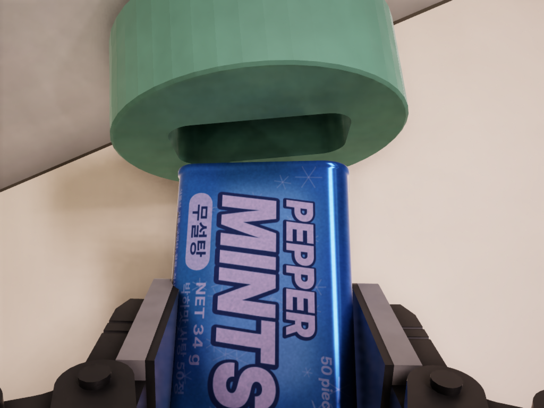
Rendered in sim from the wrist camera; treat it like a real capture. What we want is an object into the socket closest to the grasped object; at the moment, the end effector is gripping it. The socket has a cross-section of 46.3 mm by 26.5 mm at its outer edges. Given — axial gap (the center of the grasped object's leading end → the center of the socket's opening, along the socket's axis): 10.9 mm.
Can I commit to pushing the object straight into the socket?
Not yet. Swing the object's tail end 6.9 degrees right and 4.1 degrees farther from the camera, pivoting on its leading end. Roll it 6.4 degrees clockwise, as seen from its tail end. Then guide it straight in.

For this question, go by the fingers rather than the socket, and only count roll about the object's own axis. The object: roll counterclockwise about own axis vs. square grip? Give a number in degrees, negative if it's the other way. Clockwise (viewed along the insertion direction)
9.4

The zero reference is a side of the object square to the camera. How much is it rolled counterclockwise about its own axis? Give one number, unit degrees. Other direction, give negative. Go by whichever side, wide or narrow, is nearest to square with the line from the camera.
8.4

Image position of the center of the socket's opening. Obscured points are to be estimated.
(261, 140)

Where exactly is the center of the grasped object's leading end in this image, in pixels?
(265, 179)

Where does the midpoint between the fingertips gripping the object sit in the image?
(265, 327)

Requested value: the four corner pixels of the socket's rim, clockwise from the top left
(163, 127), (355, 110), (342, 151), (182, 166)

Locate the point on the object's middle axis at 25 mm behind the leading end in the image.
(262, 275)

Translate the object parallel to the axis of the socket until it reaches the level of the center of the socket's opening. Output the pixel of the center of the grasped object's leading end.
(262, 140)
